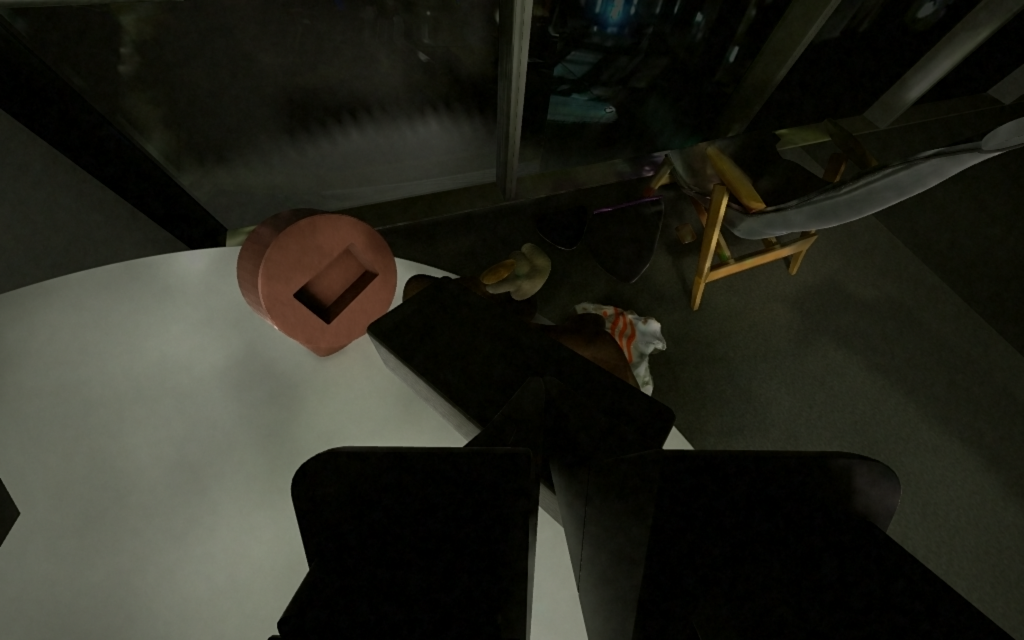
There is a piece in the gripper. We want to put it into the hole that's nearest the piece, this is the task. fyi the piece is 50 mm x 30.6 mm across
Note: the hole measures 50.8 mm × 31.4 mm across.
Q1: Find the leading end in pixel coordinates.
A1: [414, 318]
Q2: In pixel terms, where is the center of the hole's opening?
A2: [340, 283]
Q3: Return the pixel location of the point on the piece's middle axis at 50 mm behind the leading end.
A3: [483, 369]
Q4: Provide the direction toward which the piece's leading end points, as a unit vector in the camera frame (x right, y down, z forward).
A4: [-0.77, -0.47, 0.44]
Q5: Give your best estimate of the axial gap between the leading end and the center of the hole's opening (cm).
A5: 8.38 cm
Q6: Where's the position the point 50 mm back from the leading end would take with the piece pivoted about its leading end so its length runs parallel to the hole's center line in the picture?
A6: [488, 351]
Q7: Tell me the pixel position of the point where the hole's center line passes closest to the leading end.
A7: [423, 319]
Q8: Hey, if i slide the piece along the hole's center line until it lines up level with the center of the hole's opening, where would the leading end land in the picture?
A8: [331, 282]
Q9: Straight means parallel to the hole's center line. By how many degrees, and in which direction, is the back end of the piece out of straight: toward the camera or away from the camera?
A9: 5°, away from the camera
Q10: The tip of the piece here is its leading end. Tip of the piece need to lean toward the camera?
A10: No
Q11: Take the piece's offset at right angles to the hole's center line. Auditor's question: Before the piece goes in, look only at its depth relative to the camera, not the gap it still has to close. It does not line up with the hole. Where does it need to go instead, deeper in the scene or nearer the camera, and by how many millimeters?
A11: Deeper in the scene, 5.8 mm
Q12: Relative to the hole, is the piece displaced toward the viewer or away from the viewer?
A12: Toward the viewer
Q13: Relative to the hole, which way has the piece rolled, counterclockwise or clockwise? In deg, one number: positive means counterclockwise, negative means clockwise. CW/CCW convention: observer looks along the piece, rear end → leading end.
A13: -12
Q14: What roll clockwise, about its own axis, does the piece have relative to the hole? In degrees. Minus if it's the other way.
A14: 12
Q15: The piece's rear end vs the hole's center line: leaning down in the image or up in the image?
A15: down
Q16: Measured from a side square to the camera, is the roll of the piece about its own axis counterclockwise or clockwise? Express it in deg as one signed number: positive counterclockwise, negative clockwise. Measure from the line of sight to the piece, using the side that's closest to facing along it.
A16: -23
